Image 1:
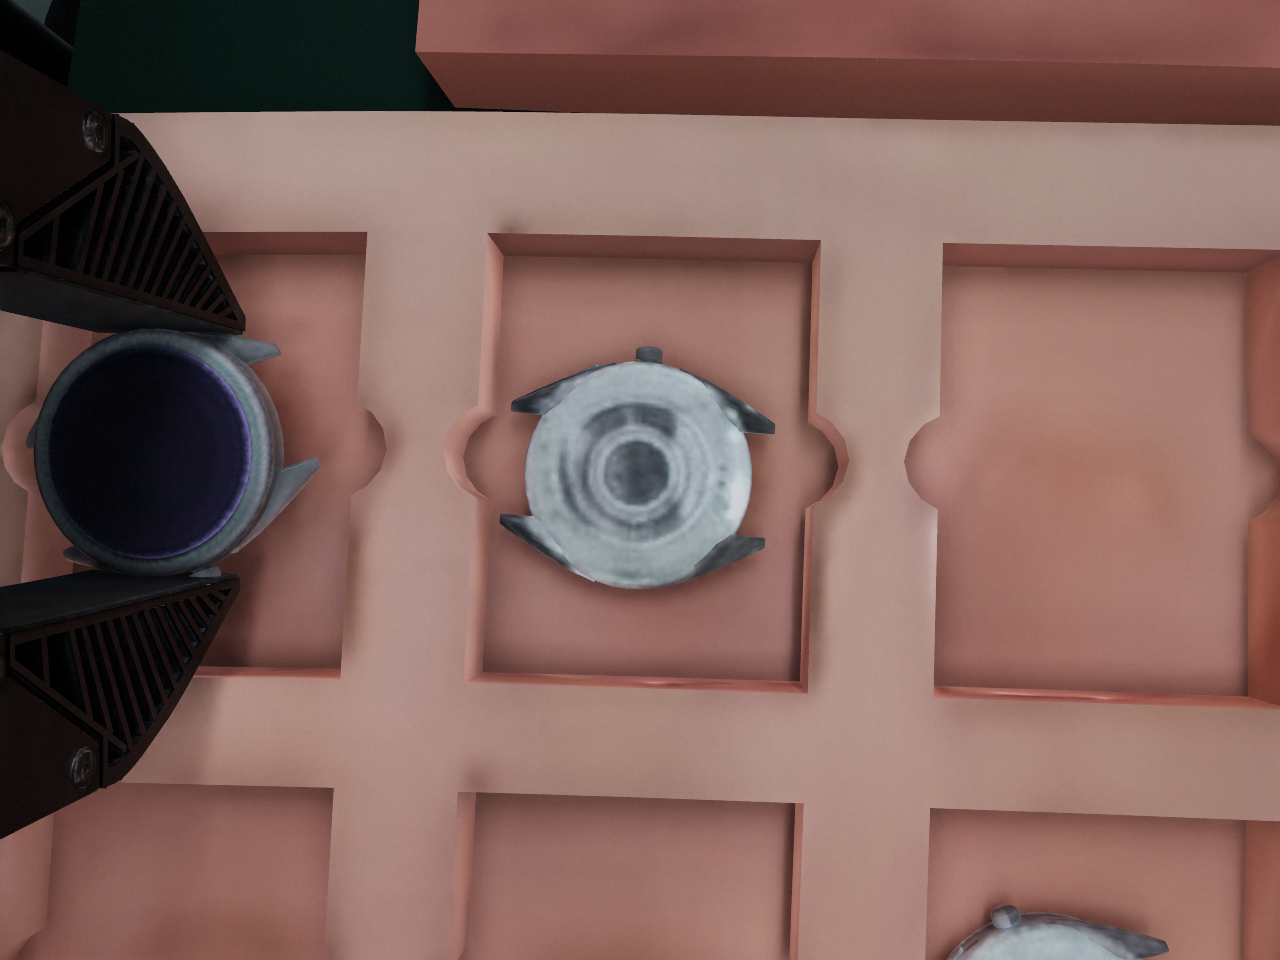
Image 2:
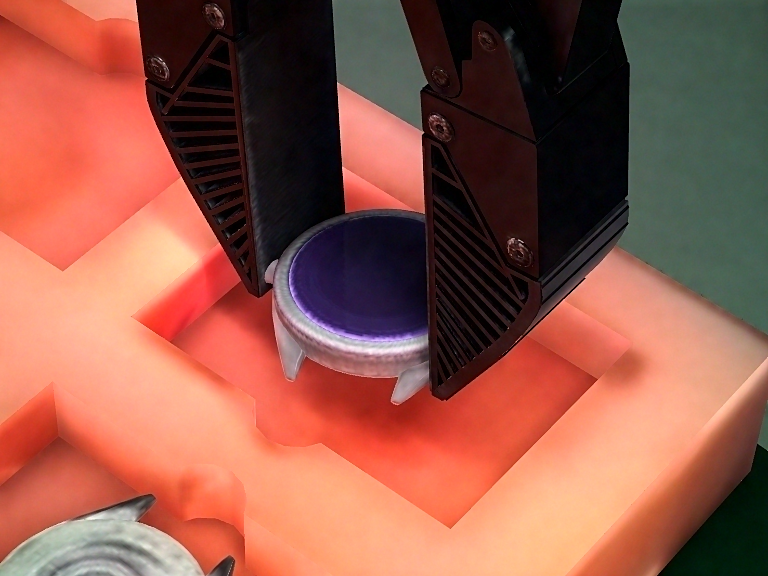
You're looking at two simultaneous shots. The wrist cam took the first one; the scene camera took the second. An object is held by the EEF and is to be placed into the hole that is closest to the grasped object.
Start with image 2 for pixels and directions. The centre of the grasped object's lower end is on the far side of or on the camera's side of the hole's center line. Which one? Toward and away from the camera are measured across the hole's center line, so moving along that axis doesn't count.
Far side
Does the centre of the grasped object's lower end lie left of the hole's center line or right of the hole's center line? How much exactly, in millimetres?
0 mm
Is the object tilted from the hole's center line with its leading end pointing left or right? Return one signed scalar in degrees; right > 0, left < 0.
1.9
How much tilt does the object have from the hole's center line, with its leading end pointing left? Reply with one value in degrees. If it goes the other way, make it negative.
-1.9
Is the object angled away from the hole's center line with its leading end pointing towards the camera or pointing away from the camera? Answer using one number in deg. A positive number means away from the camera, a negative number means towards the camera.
-3.2
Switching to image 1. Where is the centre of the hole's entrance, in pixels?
[192, 452]
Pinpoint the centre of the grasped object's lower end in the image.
[178, 453]
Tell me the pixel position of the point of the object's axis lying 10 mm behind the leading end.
[147, 452]
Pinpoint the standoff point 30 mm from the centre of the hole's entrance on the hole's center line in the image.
[99, 436]
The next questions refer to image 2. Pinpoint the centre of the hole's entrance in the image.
[381, 330]
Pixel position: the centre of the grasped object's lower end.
[383, 314]
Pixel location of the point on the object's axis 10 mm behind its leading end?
[382, 275]
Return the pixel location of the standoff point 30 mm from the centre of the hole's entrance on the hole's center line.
[384, 219]
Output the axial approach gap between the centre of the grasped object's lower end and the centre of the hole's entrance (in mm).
4
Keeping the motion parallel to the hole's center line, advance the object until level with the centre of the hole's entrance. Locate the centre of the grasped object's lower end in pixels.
[382, 326]
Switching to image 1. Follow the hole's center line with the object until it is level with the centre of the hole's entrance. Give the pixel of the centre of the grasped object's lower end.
[187, 454]
